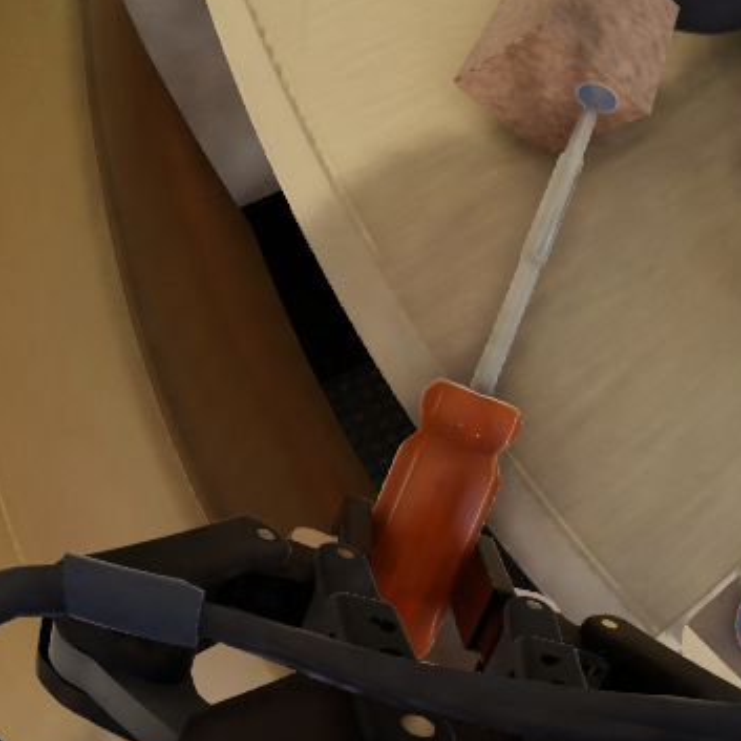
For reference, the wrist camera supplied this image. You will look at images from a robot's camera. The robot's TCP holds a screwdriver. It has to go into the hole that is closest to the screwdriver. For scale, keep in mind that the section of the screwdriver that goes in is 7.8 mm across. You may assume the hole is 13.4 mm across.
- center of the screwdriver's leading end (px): (593, 102)
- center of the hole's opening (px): (596, 98)
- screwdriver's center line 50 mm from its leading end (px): (540, 239)
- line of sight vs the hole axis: 52.2 degrees
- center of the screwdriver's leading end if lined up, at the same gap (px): (596, 99)
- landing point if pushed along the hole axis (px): (594, 100)
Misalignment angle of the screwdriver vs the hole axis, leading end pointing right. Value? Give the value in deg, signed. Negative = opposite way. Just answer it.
0.5
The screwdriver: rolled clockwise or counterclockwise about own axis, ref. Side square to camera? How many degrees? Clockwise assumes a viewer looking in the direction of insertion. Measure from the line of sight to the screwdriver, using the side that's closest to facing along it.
Unclear from this view: somewhere between 53.0 degrees clockwise and 19.0 degrees clockwise. I'd look again from closer, or from another side.
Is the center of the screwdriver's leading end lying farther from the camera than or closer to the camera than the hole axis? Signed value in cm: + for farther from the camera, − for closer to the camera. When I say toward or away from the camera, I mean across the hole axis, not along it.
0.17
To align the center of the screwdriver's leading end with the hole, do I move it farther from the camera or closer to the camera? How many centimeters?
closer, 0.17 cm
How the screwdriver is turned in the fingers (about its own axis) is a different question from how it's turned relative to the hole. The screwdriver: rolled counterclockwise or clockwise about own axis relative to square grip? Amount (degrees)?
Hard to tell from this view: somewhere between 24.0 degrees clockwise and 10.0 degrees counterclockwise. A closer look or another angle would help.
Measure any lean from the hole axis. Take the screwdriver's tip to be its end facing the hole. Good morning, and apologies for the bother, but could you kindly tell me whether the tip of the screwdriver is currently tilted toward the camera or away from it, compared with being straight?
Toward
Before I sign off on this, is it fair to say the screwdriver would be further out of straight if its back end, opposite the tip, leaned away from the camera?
Yes
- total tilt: 9.0 degrees
